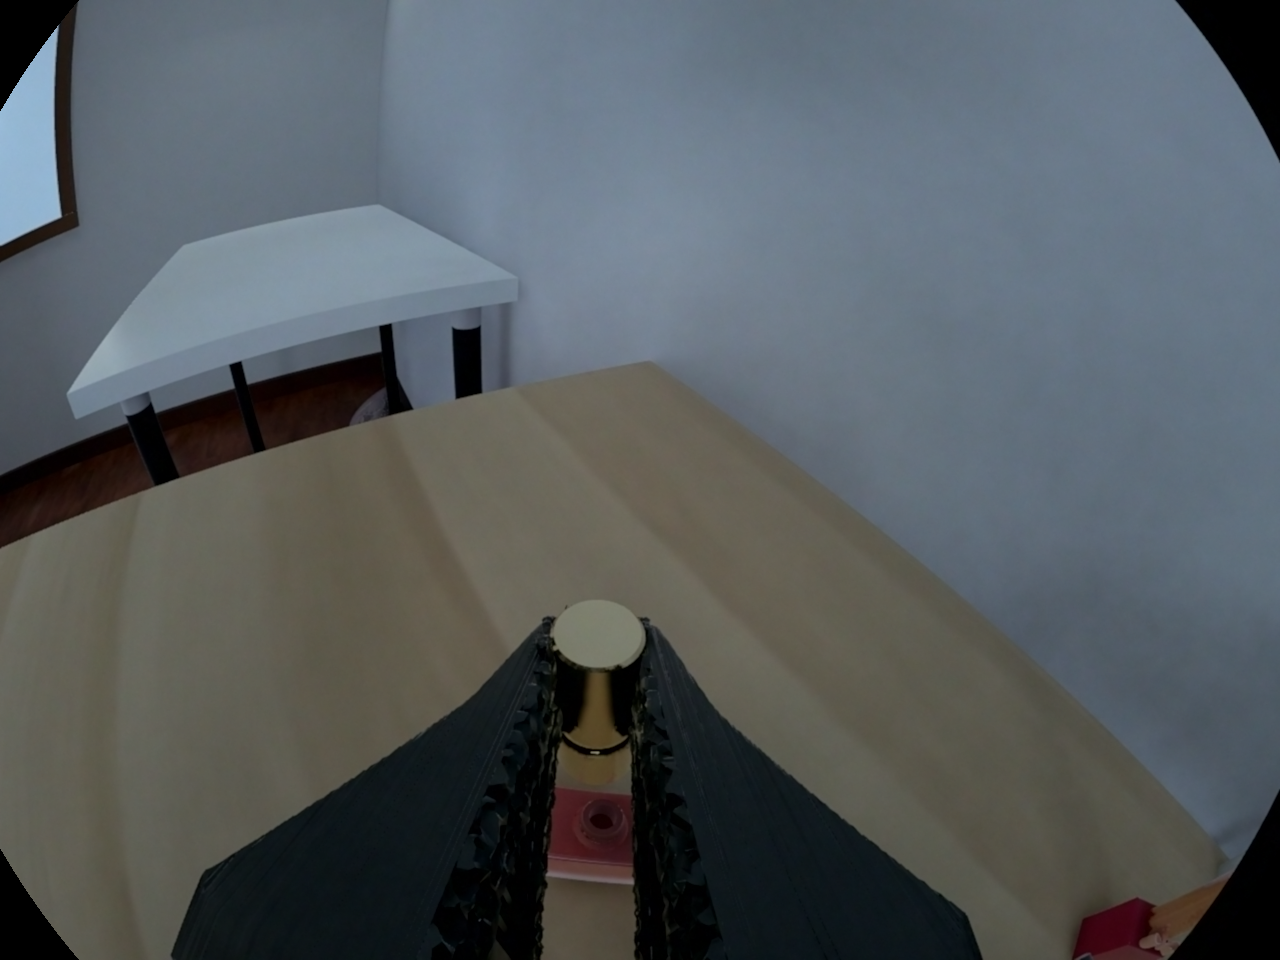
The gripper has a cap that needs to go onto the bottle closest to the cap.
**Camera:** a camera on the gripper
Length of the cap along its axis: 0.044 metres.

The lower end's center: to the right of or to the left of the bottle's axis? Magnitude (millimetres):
Left, 4.7 mm

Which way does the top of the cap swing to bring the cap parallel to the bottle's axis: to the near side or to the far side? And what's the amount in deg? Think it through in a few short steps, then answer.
If it were straight, the cap would be seen about 22° from end-on
It's seen about 26° from end-on
Its top leans 26 - 22 = 4° to the far side, so its lower end points to the near side
Final answer: Near side, 4°

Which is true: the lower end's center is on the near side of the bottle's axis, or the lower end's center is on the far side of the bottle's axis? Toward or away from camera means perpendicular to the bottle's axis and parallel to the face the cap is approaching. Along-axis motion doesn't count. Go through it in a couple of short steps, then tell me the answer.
Lower end at [596, 750], bottle at [602, 817]
Gap along the axis ≈ 20.0 mm
Pushed straight on, it lands at [592, 778]
Its miss has a component of 35.4 px to the far side
Scale that way ≈ 3.58 px/mm
Offset = 35.4 / 3.58 = 9.9 mm
Final answer: Far side

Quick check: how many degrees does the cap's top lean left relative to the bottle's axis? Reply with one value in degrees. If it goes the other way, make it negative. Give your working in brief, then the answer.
Lower end at [596, 750]
30 mm back along its center line: [597, 679]
If it were straight, that would be at [607, 688]
The difference has a component of 11.9 px left
At about 5.68 px/mm, that's 11.9 / 5.68 = 2.1 mm
Its top leans asin(2.1 / 30) = 4° that way, so its lower end points right
Final answer: 4

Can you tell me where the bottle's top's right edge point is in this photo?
[623, 820]

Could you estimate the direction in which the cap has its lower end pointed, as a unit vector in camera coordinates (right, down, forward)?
[-0.07, 0.83, 0.55]

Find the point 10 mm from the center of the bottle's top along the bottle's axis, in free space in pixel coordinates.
[605, 806]

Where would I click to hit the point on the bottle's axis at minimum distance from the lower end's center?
[609, 794]
